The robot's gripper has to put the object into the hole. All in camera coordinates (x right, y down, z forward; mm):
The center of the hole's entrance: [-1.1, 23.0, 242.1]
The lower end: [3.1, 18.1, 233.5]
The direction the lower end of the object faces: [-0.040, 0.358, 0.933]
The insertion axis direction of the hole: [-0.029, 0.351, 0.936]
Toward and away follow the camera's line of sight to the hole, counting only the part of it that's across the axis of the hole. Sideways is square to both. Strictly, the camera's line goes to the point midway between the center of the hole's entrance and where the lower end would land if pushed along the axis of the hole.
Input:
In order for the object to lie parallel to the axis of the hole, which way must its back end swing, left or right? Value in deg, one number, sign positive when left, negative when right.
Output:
+1

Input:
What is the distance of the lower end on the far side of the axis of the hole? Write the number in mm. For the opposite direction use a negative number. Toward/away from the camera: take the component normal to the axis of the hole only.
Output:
+2.0

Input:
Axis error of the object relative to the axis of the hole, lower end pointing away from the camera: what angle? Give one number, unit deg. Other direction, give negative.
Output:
0

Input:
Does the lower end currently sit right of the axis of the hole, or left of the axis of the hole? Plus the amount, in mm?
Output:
Right, 3.7 mm
